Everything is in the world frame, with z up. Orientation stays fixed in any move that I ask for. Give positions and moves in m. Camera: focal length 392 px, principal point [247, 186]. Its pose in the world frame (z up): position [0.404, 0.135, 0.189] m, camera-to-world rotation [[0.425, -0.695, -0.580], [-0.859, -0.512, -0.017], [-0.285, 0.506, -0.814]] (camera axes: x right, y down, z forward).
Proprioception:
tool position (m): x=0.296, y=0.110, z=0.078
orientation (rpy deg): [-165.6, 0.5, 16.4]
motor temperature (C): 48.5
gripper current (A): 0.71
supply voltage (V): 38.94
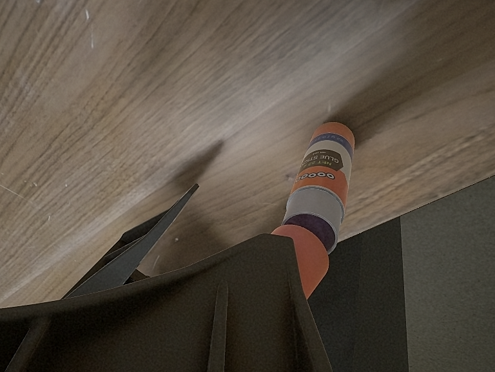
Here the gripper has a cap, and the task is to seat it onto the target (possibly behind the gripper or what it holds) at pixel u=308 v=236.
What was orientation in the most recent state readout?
[-165.6, 0.5, 16.4]
